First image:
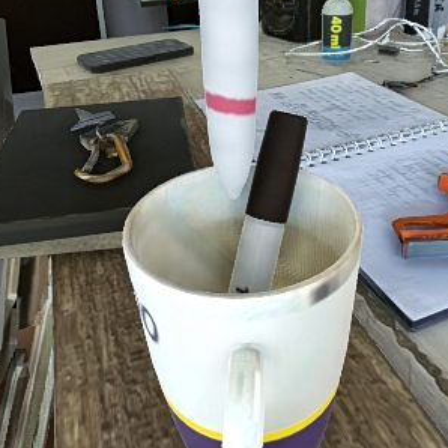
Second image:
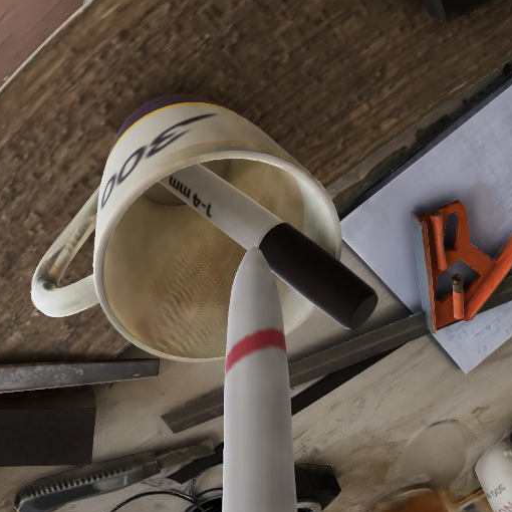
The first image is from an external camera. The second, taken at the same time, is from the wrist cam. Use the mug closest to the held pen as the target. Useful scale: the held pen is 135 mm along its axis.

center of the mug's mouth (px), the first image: (242, 219)
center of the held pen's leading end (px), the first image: (233, 198)
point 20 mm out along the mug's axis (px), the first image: (240, 170)
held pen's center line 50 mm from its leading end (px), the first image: (230, 92)
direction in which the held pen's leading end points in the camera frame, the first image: [-0.01, 0.77, 0.64]
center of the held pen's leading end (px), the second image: (254, 247)
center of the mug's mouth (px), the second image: (221, 268)
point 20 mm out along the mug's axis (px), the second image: (237, 304)
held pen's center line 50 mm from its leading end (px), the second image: (256, 368)
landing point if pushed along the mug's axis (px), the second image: (252, 245)
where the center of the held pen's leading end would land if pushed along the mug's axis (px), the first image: (233, 202)
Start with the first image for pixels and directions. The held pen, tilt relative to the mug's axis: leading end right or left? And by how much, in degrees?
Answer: left, 1°
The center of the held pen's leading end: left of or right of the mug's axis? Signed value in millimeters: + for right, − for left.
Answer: -2.9
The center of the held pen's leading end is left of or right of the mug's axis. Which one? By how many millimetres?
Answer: left, 2.9 mm
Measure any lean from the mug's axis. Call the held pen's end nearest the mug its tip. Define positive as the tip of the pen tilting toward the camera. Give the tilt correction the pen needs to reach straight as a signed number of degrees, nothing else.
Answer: 17
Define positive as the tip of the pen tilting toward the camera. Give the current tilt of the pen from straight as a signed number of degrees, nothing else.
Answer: -17
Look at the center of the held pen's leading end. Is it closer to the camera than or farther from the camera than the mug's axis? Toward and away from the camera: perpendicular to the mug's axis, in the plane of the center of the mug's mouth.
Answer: farther
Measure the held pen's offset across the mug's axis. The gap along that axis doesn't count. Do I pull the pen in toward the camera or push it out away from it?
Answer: Pull it in toward the camera, 12.4 mm.
